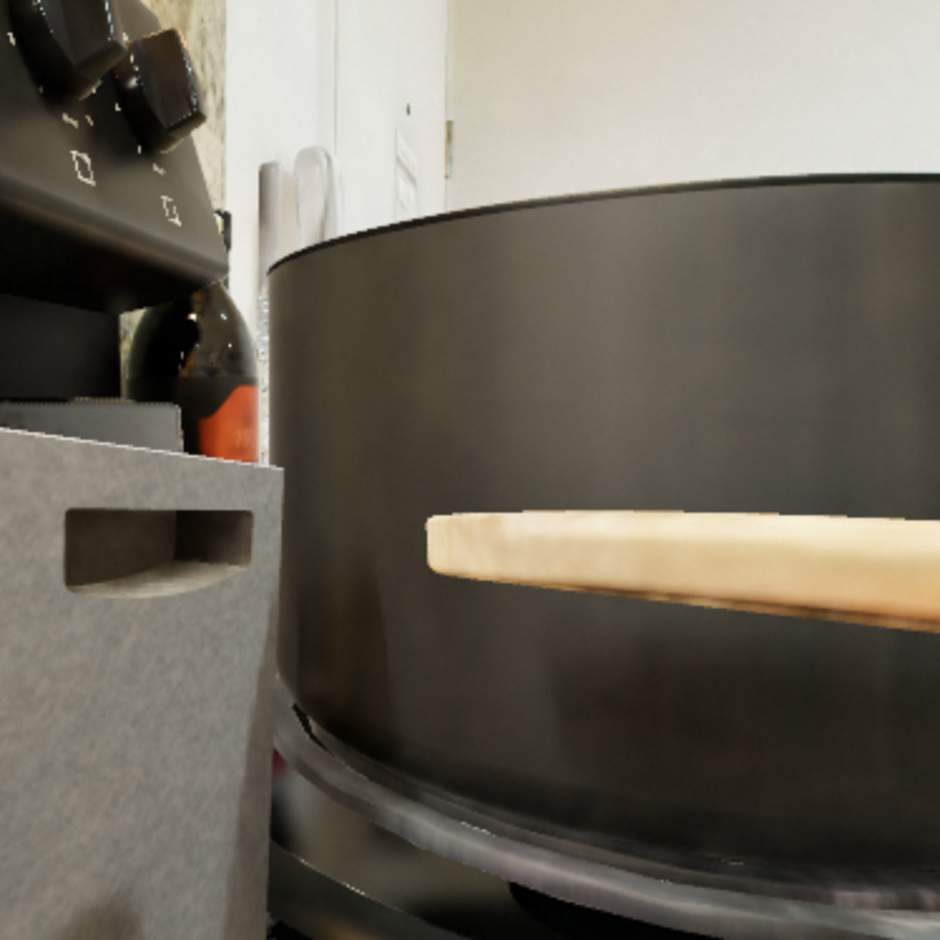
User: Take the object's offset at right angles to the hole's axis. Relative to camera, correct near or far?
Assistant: Near
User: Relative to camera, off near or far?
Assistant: Far
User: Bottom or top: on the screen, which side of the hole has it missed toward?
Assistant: top
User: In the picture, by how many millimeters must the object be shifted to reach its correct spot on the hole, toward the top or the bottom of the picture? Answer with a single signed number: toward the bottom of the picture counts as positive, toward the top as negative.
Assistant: +3.0 mm
